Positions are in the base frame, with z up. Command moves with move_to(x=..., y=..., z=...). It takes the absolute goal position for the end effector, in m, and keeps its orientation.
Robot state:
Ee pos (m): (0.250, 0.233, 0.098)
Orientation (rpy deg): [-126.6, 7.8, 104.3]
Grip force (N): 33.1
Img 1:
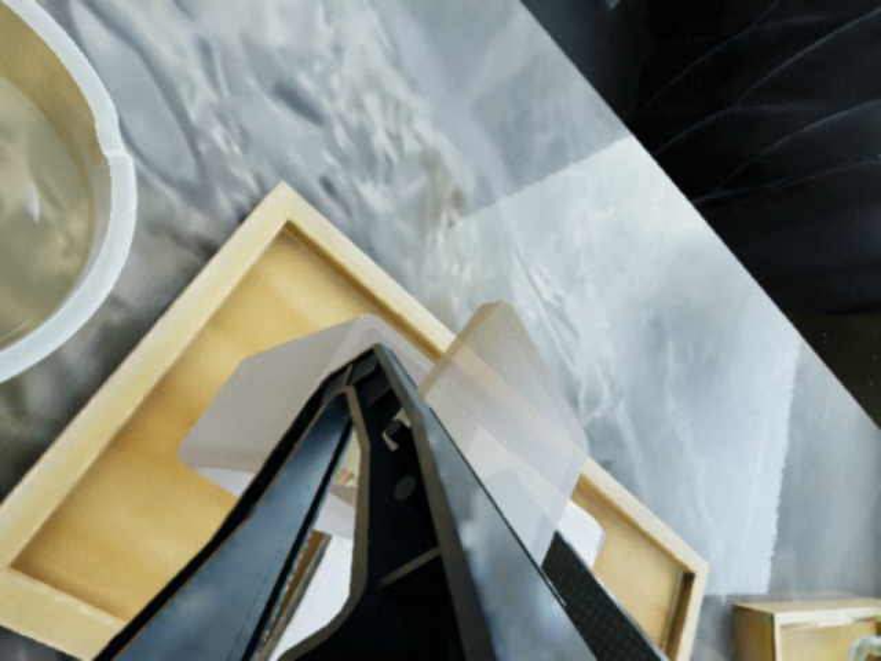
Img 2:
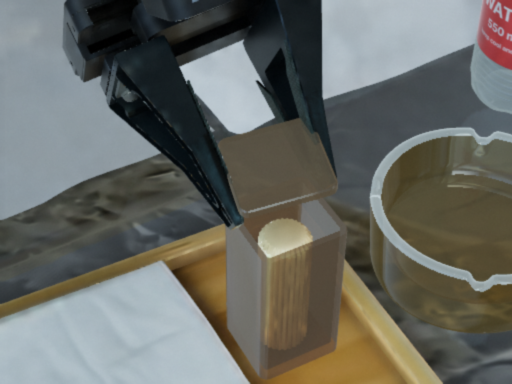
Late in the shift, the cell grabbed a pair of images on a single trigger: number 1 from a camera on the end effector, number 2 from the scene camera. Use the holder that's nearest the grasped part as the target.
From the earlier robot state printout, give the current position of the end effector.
(0.250, 0.233, 0.098)
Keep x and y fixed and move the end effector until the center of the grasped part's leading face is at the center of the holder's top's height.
move_to(x=0.250, y=0.233, z=0.069)
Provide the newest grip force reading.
33.1 N
